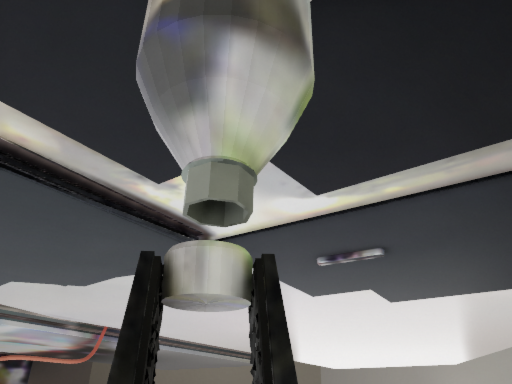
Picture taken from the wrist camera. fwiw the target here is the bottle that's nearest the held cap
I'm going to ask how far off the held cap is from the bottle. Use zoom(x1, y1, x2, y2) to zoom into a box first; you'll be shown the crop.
zoom(120, 200, 280, 360)
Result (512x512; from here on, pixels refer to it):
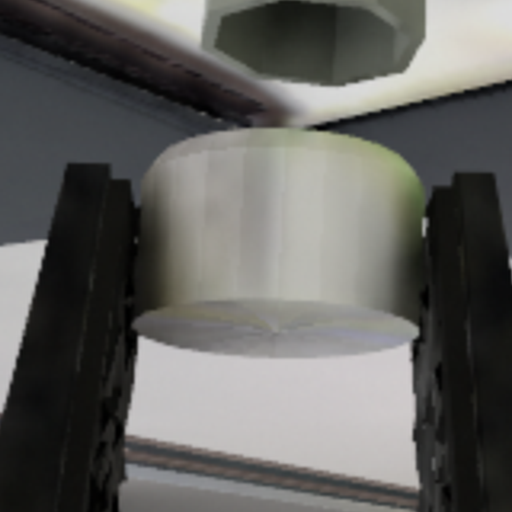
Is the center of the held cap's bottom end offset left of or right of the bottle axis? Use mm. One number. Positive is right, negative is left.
-1.8
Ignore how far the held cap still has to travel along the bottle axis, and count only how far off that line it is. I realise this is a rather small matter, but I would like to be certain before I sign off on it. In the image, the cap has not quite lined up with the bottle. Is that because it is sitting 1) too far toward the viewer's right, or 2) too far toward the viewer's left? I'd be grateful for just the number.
2
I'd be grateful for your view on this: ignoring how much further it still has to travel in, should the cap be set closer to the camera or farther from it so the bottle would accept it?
closer
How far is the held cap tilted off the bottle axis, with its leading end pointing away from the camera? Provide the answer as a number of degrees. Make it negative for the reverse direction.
-1
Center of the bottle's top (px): [312, 42]
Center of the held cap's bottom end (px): [285, 171]
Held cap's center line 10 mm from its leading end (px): [280, 267]
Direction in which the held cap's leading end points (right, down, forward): [0.00, -0.90, 0.44]
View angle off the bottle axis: 66 degrees
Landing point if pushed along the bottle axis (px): [292, 71]
